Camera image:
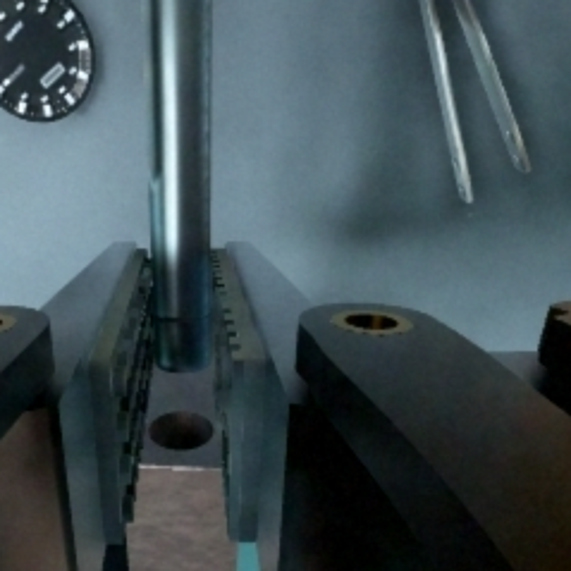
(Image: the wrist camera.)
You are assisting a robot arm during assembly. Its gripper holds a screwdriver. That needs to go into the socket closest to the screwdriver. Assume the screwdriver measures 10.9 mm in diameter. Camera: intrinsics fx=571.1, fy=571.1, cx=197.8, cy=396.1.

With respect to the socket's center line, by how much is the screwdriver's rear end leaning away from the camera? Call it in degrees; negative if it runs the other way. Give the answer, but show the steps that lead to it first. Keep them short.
If it were straight, the screwdriver would be seen about 60° from end-on
It's seen about 69° from end-on
Its rear end leans 69 - 60 = 9° away from the camera, so its leading end points toward the camera
=> 9

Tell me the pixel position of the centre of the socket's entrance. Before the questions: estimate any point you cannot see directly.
[181, 430]

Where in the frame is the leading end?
[182, 363]

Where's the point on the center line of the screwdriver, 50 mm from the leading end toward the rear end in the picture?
[177, 72]

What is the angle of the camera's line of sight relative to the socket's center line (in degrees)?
53°

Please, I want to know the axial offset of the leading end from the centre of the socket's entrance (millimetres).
16.3 mm

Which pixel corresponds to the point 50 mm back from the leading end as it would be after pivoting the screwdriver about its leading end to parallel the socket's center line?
[180, 72]

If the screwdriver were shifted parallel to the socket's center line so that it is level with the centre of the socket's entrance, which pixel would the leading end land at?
[183, 429]
